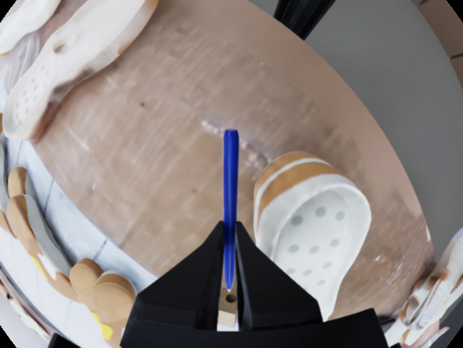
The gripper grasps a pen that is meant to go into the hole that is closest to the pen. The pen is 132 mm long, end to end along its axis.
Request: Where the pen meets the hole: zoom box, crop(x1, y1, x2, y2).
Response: crop(190, 248, 290, 348)
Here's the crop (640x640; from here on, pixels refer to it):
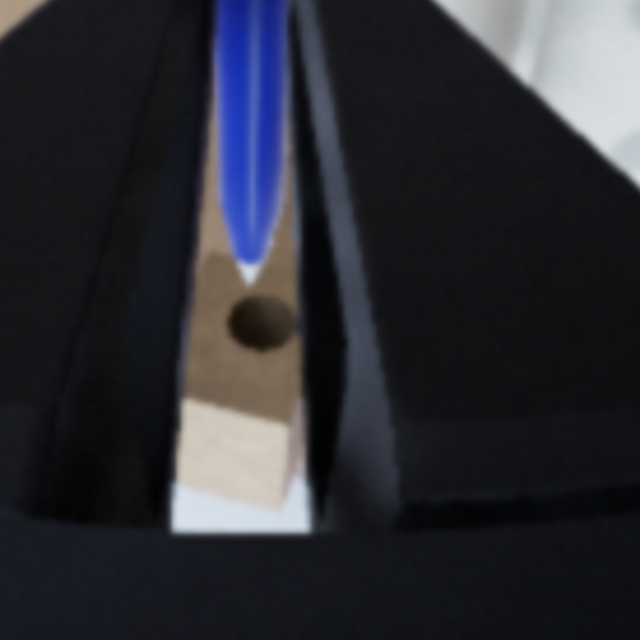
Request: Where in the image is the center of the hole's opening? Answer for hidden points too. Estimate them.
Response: [262, 322]
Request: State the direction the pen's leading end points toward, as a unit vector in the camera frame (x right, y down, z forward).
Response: [-0.01, 0.92, 0.39]
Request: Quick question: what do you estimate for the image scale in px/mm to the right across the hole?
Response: 7.0
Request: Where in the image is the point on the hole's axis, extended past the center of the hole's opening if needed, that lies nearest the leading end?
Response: [264, 271]
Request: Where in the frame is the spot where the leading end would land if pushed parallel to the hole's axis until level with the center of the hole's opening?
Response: [249, 331]
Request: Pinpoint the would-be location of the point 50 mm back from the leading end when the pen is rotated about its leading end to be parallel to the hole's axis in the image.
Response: [255, 45]
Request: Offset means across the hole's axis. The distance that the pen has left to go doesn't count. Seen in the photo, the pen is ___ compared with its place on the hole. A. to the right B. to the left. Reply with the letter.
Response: B
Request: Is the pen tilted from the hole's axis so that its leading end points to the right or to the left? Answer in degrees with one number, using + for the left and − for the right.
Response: 0
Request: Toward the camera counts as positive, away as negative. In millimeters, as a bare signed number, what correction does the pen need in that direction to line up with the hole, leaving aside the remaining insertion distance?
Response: -2
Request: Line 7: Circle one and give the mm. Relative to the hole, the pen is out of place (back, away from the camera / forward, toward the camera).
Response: Forward, toward the camera, 2 mm
